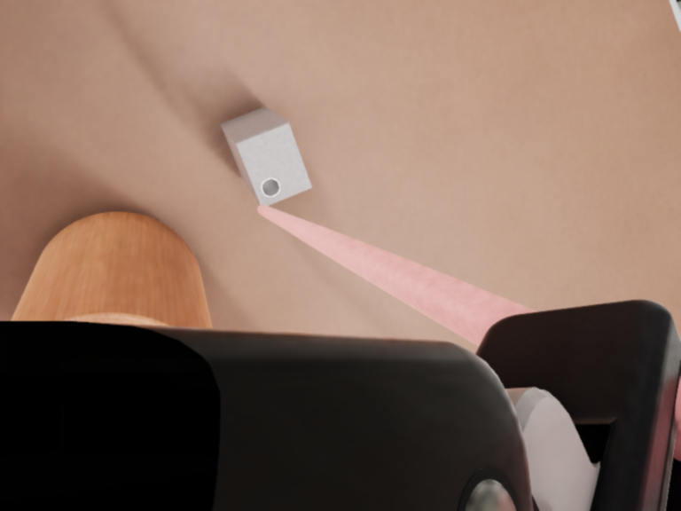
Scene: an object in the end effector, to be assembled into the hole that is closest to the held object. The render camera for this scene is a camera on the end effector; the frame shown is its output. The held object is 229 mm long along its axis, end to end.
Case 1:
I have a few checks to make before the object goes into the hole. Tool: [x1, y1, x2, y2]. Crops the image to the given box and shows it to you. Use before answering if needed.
[210, 160, 310, 260]
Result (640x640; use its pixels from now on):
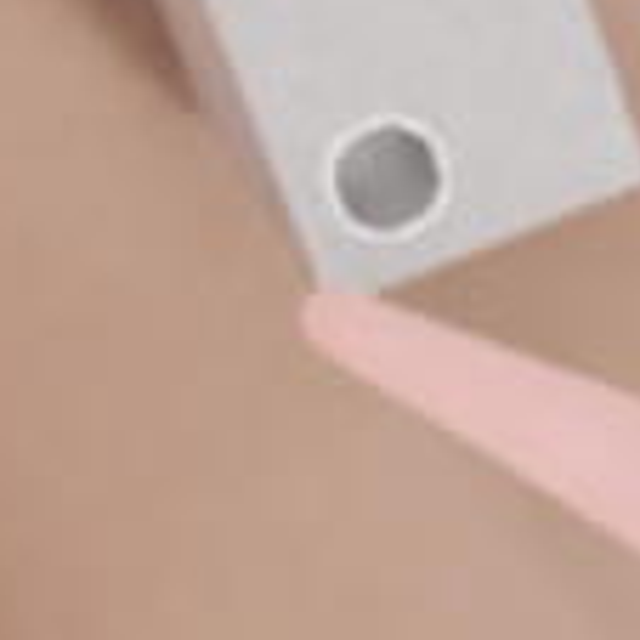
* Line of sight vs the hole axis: 16°
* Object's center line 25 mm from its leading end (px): (417, 360)
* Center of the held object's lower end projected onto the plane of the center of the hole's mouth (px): (284, 249)
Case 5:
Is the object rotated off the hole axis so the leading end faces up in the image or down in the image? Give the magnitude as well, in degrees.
9° down
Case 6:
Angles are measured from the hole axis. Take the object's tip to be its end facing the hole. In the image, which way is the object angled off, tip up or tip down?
Tip down
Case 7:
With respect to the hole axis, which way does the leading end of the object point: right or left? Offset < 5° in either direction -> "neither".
neither
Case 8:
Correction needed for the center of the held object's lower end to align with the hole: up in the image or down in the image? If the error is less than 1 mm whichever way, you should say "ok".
Up
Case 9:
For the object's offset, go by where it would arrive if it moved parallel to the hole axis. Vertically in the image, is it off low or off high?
Low
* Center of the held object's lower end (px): (326, 315)
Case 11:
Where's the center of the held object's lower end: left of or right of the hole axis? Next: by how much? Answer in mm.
7.1 mm left
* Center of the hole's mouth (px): (387, 178)
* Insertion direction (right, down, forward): [-0.27, -0.32, 0.91]
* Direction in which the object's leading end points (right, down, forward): [-0.32, -0.17, 0.93]
